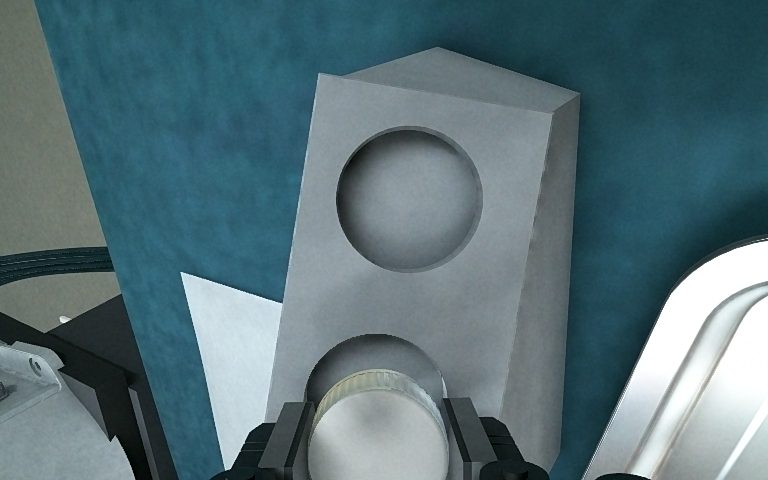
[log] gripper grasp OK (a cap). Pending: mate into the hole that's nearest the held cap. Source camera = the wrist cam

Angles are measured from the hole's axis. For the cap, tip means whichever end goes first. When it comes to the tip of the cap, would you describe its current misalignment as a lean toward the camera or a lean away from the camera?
Away
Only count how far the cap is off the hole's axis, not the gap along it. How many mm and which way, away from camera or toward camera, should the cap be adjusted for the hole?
3.3 mm toward the camera.
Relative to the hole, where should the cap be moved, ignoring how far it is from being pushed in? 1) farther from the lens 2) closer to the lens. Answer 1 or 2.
2
